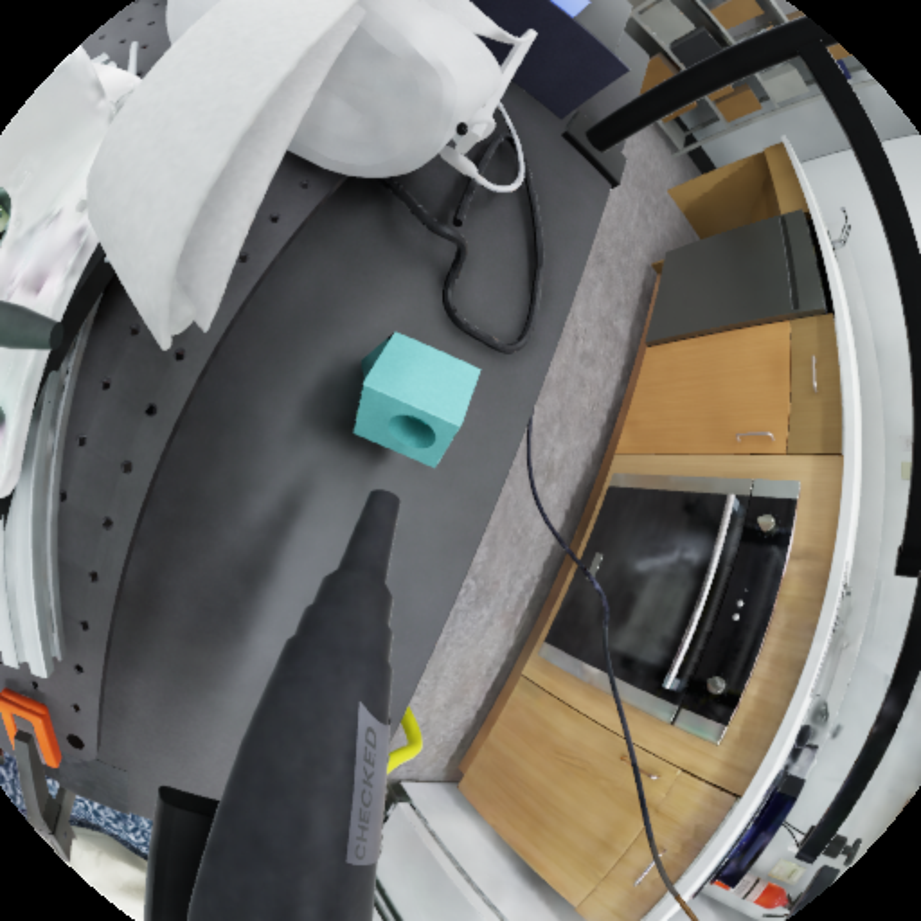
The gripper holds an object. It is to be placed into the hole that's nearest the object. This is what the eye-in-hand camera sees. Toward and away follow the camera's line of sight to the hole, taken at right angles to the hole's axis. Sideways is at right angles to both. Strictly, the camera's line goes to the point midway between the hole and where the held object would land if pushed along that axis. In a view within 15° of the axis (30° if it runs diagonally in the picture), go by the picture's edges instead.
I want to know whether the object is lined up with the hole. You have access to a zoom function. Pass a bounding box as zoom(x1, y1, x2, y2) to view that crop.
zoom(200, 340, 530, 670)
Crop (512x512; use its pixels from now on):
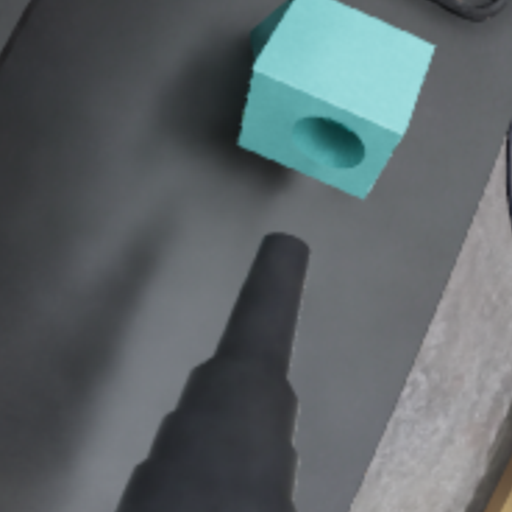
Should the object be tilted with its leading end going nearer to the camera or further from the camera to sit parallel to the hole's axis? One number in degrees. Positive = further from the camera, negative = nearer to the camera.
-6.2
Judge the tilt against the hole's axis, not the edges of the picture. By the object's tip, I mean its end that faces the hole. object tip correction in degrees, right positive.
5.0
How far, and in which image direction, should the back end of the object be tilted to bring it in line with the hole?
5.0° to the left
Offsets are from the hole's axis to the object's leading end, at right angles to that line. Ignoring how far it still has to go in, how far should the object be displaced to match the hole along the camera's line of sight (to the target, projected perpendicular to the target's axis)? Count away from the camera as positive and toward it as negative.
+4.3 mm
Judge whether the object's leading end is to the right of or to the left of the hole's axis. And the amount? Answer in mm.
right, 0.4 mm
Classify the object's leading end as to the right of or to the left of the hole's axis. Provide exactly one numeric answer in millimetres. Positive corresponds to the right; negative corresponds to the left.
+0.4
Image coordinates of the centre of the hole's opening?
(327, 143)
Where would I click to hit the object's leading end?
(285, 247)
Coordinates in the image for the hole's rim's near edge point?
(337, 121)
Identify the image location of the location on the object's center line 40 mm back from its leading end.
(229, 449)
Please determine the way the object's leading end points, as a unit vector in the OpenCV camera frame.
[0.14, -0.77, 0.62]
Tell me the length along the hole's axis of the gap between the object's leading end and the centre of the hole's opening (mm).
29.1 mm
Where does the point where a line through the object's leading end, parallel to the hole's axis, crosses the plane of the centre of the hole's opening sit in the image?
(334, 134)
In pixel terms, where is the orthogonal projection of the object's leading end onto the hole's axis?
(280, 255)
